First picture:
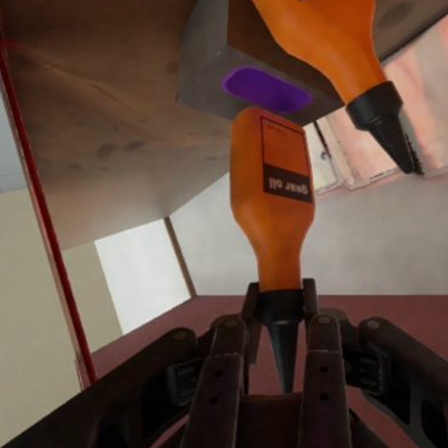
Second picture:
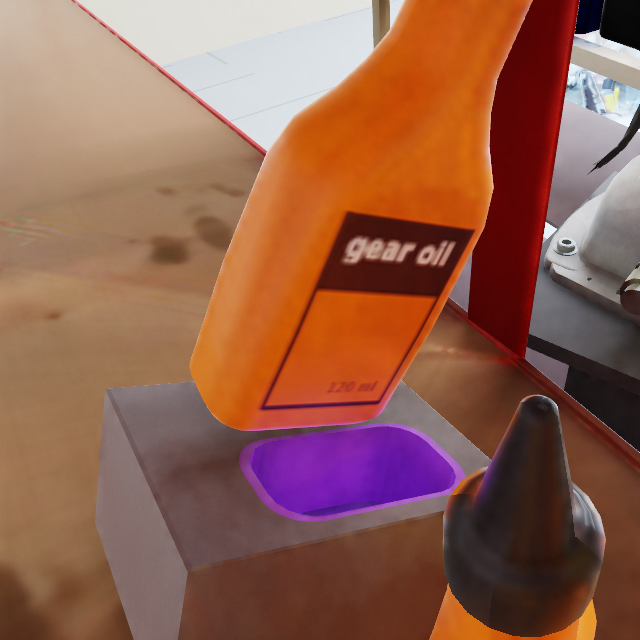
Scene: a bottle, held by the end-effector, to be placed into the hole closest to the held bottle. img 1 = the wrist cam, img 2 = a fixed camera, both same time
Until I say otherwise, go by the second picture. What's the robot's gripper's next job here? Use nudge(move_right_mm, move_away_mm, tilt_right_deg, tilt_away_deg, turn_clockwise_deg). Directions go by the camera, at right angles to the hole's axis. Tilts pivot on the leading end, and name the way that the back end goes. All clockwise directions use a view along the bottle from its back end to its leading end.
nudge(23.3, -7.4, -12, 7, 2)
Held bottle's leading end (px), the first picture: (269, 126)
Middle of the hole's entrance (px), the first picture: (269, 93)
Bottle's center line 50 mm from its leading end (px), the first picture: (273, 184)
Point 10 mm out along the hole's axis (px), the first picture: (269, 105)
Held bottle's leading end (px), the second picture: (286, 394)
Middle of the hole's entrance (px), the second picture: (355, 466)
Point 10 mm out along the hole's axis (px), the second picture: (363, 435)
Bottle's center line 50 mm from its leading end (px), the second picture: (355, 245)
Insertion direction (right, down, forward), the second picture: [-0.19, 0.90, 0.39]
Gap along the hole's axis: 13.2 mm
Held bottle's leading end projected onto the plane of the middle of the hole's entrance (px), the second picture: (278, 433)
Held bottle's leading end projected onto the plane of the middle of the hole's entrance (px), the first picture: (269, 110)
